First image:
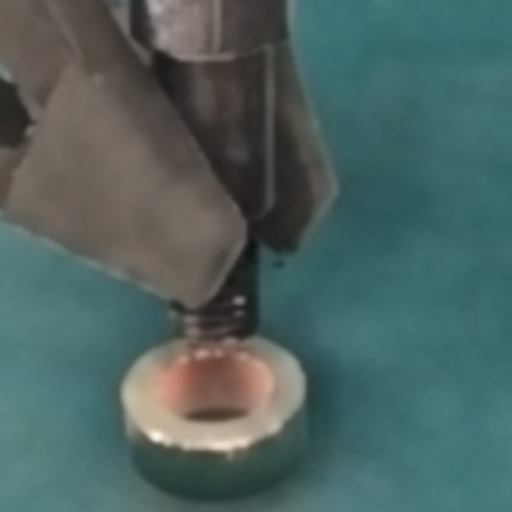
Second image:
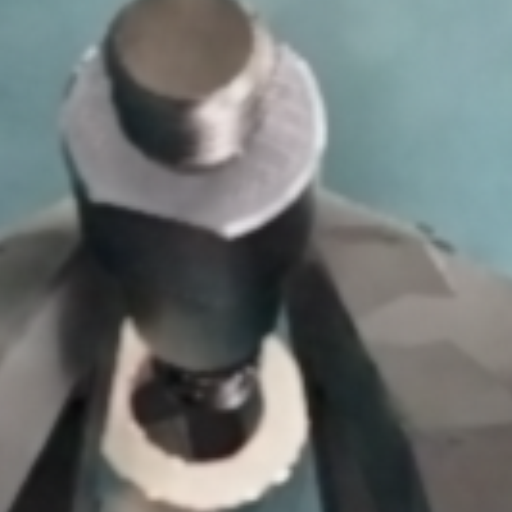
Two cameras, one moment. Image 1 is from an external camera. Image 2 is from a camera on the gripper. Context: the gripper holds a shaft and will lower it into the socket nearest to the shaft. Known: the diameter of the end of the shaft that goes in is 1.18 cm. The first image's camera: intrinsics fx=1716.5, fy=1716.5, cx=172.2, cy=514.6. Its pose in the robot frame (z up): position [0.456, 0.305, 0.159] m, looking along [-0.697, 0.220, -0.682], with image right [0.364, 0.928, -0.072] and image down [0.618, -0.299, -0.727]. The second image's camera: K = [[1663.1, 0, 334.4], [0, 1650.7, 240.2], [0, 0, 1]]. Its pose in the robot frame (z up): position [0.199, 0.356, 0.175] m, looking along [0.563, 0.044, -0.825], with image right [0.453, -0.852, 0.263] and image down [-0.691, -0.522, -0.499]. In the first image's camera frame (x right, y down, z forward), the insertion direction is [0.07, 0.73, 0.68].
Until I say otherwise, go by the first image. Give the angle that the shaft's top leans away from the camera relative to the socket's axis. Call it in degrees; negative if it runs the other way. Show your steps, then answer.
If it were straight, the shaft would be seen about 53° from end-on
It's seen about 67° from end-on
Its top leans 67 - 53 = 14° further from the camera, so its bottom points nearer to the camera
Answer: 14

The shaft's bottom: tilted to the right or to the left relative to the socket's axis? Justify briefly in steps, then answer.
Bottom at x=212, y=336
30 mm back along its center line: x=209, y=115
If it were straight, that would be at x=198, y=140
The difference has a component of 12.8 px to the right
At about 8.1 px/mm, that's 12.8 / 8.1 = 1.6 mm
Its top leans asin(1.6 / 30) = 3° that way, so its bottom points to the left
Answer: Left
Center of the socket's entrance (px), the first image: x=213, y=386
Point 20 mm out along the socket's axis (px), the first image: x=205, y=266
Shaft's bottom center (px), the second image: x=209, y=365
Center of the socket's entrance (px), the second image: x=197, y=400
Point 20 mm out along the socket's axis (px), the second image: x=236, y=316
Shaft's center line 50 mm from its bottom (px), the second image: x=195, y=151
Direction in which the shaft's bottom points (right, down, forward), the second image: [-0.05, 0.41, 0.91]
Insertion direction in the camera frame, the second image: [-0.26, 0.50, 0.83]
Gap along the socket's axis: 8.4 mm
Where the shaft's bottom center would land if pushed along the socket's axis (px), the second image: x=194, y=398
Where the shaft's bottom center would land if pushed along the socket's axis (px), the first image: x=216, y=385
